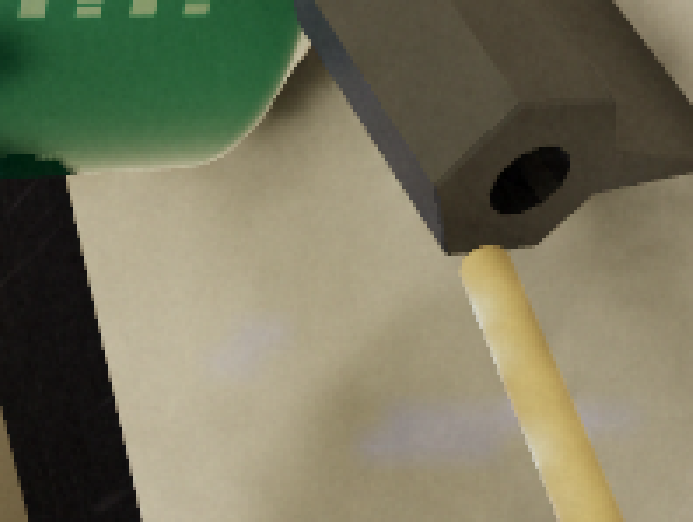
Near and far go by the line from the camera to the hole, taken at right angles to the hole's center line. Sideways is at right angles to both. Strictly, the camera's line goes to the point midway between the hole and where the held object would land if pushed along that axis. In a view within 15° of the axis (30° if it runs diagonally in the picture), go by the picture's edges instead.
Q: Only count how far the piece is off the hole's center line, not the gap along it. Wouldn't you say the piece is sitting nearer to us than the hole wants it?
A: No
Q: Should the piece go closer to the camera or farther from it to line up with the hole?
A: Closer
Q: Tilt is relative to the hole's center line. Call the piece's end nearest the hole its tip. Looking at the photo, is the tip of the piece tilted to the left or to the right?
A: To the right.
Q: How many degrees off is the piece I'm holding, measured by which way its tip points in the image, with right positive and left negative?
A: 6°
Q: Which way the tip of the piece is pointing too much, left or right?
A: It points too much to the right.
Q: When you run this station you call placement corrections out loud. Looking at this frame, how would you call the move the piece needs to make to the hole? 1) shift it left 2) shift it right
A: 2
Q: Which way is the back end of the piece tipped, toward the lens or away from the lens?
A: Toward the lens
